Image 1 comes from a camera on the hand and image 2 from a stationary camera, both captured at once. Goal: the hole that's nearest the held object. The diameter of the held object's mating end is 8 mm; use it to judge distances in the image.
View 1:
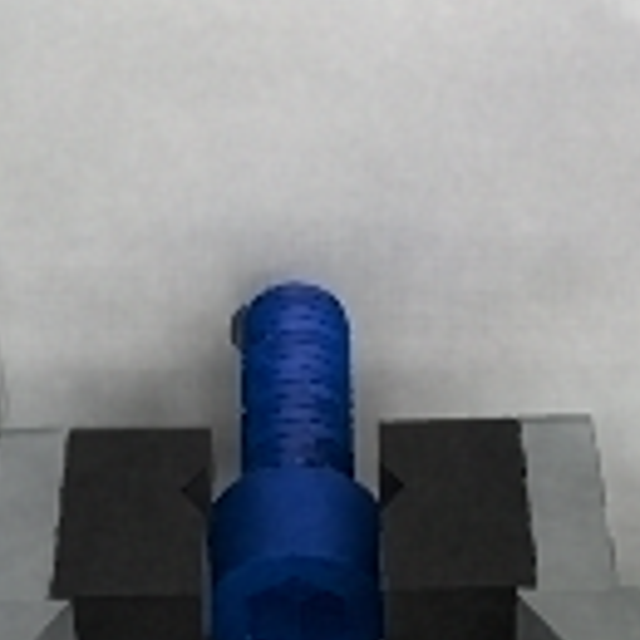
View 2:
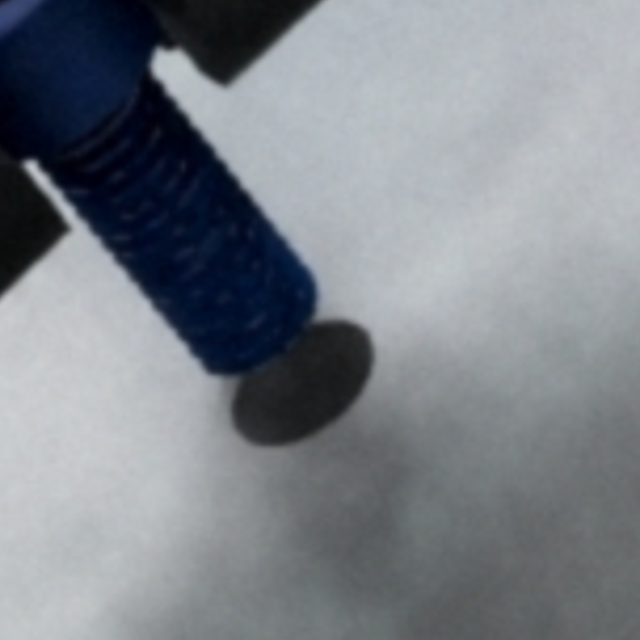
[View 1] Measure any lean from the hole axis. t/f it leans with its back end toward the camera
true
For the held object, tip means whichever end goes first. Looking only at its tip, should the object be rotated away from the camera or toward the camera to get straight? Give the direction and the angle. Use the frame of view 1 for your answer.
Toward the camera, 3°
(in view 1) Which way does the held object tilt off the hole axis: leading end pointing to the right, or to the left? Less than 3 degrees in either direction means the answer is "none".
none
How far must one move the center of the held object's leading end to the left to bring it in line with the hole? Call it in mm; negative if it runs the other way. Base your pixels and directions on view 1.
0.6
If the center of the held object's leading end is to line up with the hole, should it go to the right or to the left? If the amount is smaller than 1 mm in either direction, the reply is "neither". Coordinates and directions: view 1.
neither
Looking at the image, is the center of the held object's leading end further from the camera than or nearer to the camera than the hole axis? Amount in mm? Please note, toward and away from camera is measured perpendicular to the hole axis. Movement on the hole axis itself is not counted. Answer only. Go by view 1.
nearer, 3.4 mm
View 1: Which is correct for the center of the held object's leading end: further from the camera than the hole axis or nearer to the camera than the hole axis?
nearer
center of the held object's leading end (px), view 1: (296, 322)
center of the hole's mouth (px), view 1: (288, 332)
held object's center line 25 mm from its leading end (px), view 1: (297, 580)
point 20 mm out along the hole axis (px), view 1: (291, 538)
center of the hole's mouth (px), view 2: (301, 382)
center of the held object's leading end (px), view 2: (262, 326)
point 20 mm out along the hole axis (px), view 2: (116, 145)
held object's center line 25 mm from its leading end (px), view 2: (16, 21)
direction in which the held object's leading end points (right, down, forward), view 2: [0.58, 0.65, 0.49]
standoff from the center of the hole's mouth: 2.2 mm
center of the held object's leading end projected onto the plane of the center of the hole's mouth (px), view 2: (281, 351)
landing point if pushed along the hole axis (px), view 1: (295, 301)
